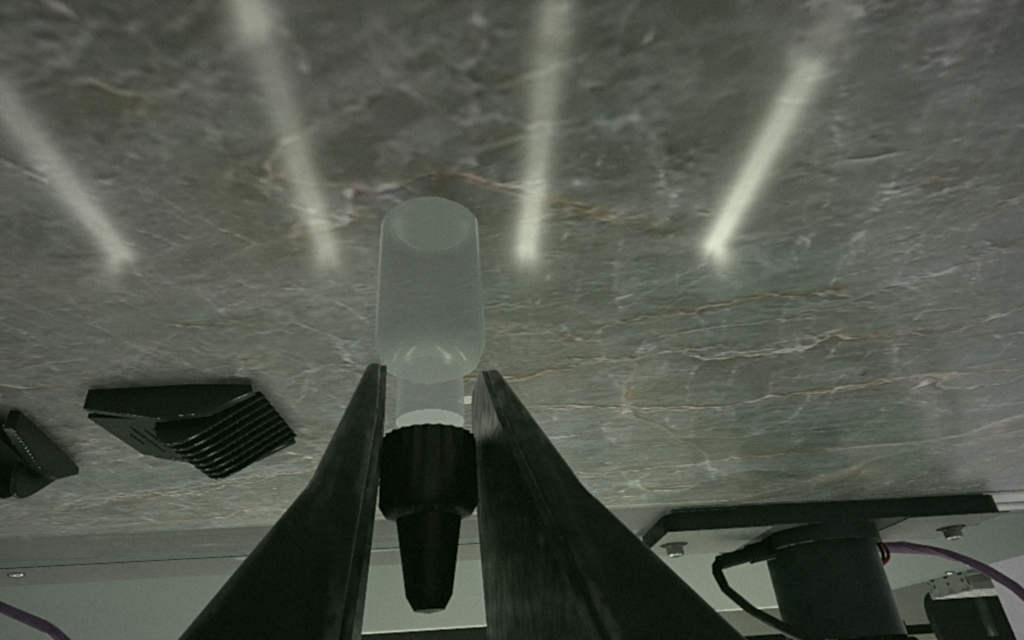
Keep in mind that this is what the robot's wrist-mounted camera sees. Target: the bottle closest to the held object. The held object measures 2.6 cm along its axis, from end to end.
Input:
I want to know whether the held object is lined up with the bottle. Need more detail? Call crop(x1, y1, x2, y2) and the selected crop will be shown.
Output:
crop(250, 280, 580, 610)
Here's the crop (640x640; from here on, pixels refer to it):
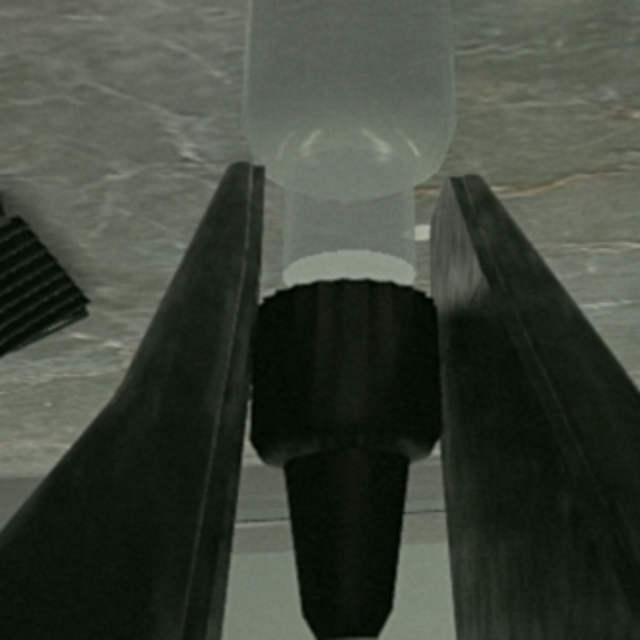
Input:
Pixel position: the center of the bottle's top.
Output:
(349, 276)
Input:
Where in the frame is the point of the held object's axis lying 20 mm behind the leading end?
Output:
(347, 562)
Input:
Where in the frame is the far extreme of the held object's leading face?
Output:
(346, 338)
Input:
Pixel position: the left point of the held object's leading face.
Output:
(254, 312)
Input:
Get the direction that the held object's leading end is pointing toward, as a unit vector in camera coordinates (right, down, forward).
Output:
[-0.07, -0.87, 0.49]
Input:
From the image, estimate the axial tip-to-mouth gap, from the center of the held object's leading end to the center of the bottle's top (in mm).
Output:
4.3 mm
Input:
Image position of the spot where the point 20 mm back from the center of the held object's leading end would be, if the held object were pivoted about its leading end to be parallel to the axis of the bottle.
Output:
(345, 561)
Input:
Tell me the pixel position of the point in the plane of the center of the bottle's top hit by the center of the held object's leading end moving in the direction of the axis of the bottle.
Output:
(346, 262)
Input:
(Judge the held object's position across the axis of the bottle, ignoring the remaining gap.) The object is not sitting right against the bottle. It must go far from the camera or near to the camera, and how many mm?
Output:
Far from the camera, by 3.2 mm.
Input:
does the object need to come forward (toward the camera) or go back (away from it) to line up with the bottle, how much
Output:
back, 3.2 mm
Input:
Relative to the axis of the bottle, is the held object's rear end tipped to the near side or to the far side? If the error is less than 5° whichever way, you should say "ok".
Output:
ok
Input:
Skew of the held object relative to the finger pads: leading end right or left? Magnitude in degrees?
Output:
left, 1°
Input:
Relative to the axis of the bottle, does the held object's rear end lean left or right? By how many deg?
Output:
0°
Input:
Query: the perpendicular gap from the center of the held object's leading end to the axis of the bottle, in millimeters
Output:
3.2 mm
